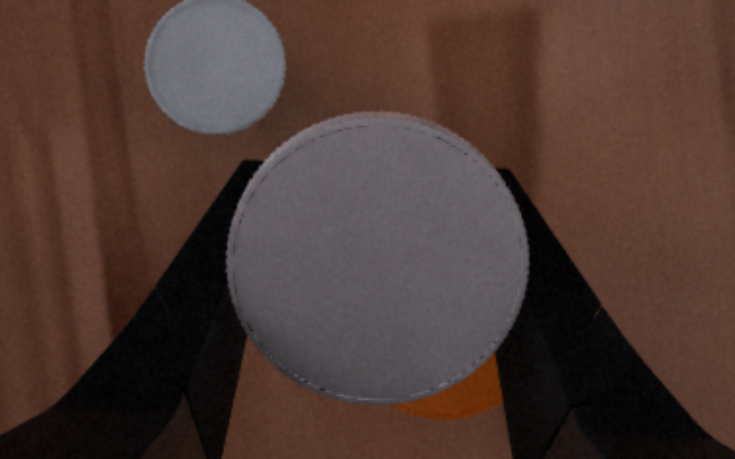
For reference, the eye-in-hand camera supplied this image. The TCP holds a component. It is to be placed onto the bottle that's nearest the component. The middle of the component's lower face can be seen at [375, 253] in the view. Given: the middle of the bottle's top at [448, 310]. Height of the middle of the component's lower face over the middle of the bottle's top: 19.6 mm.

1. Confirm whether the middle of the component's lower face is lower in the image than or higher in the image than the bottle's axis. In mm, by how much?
Higher, 14 mm

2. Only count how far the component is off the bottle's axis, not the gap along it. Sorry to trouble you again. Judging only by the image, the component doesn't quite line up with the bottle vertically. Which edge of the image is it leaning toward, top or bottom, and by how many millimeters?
Top, 14 mm

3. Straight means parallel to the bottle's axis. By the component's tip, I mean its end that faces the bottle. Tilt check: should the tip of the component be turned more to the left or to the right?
left

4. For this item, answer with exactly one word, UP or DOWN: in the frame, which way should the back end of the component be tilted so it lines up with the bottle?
UP

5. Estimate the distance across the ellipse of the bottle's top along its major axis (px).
222 px

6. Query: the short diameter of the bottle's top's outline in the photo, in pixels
213 px

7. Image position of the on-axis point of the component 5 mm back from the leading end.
[376, 264]

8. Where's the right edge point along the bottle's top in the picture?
[557, 308]

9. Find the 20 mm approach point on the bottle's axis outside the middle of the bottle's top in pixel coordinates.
[478, 339]

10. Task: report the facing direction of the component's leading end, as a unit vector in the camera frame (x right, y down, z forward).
[0.03, -0.19, 0.98]

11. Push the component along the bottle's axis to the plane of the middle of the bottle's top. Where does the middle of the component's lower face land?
[360, 236]

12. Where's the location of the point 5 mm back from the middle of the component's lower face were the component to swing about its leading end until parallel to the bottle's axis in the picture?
[379, 259]
